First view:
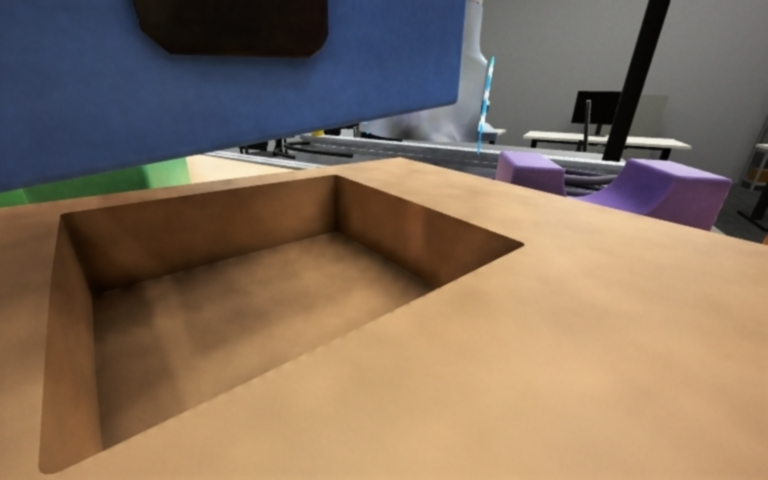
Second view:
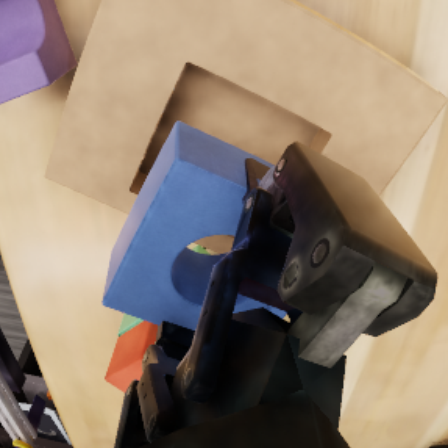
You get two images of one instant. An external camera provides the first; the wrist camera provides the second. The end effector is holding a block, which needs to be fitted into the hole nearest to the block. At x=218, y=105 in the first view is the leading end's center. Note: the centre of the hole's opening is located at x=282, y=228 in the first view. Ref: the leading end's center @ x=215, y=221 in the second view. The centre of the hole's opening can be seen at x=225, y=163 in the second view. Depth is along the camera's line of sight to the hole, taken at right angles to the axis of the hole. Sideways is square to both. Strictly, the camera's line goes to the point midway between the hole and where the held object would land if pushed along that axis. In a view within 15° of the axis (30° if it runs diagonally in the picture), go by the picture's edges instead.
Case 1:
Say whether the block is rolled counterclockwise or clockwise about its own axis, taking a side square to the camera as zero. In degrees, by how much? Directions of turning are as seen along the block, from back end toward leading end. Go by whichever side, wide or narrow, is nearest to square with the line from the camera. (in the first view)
counterclockwise, 12°
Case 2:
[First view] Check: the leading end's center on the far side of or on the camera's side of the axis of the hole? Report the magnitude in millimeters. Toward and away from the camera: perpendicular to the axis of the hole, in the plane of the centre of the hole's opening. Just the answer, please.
far side, 15 mm
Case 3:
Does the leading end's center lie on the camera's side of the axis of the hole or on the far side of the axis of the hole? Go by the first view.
far side
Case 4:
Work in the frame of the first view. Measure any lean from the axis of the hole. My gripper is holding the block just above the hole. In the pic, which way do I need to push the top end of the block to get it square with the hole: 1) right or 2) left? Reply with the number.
1
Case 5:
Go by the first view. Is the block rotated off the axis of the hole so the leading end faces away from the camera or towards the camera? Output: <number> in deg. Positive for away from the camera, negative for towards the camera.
6
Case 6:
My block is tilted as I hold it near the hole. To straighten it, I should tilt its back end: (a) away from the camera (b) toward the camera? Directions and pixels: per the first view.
a
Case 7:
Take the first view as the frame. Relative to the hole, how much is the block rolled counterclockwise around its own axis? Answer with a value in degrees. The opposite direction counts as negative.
-3
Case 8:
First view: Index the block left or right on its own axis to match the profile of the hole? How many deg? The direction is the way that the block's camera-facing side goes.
right, 3°
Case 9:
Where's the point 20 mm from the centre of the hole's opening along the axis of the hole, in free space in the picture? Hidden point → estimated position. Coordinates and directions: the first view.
x=273, y=136
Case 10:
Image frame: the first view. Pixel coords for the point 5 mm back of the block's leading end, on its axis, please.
x=211, y=80
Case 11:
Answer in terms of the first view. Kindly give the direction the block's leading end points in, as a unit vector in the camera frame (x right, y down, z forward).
[0.03, 0.85, 0.53]
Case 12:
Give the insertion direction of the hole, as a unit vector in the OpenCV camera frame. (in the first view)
[-0.03, 0.91, 0.41]
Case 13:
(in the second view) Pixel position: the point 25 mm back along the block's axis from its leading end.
x=218, y=254
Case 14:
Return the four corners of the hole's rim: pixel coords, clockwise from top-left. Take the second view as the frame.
x=185, y=60, x=333, y=134, x=257, y=248, x=127, y=191
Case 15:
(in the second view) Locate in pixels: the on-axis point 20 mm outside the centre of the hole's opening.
x=223, y=182
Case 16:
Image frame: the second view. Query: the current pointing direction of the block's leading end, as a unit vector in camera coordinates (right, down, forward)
[-0.07, -0.56, 0.82]
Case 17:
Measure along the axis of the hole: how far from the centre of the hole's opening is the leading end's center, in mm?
25 mm
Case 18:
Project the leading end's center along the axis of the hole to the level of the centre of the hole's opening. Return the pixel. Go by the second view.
x=219, y=194
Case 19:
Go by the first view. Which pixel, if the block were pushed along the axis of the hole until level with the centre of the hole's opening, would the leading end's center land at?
x=234, y=210
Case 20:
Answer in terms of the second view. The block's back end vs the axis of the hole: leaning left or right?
right
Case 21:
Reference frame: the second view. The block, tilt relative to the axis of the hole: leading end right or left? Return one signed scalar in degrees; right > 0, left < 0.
-8
